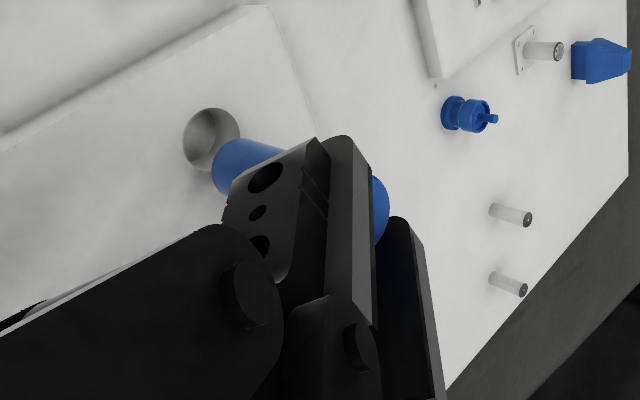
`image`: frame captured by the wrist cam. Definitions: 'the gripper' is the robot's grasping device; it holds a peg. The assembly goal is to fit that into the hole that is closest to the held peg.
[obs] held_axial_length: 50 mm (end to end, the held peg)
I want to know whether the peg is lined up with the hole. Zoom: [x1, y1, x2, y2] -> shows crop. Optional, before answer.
[110, 80, 300, 270]
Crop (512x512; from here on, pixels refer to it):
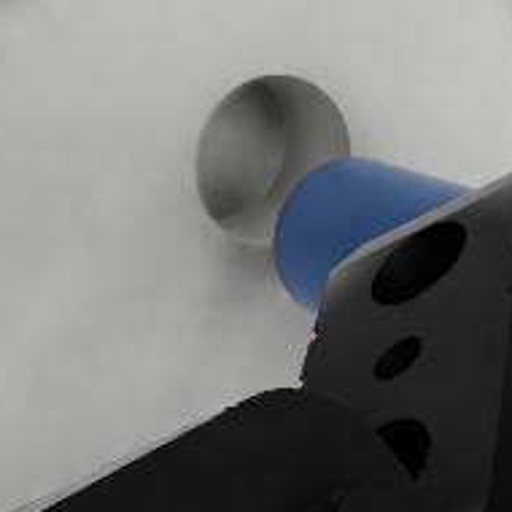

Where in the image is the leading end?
(350, 239)

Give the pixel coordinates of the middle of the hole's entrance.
(276, 161)

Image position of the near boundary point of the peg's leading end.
(276, 213)

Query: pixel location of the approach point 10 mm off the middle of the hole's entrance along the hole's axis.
(327, 179)

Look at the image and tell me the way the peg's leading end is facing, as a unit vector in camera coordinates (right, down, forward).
[-0.54, -0.22, 0.81]

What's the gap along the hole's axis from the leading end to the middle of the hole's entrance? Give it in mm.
9.8 mm

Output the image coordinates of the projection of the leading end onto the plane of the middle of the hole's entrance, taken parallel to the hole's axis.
(300, 220)

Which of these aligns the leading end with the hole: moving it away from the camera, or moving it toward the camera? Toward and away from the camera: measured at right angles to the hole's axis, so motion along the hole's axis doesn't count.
Toward

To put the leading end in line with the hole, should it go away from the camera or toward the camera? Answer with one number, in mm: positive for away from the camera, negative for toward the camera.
-4.7

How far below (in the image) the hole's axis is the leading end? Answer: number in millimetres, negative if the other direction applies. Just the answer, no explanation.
4.6

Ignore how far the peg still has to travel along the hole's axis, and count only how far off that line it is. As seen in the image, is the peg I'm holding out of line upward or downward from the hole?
downward

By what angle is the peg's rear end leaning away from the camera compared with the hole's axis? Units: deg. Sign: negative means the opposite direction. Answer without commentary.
-6

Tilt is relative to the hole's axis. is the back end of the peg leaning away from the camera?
no
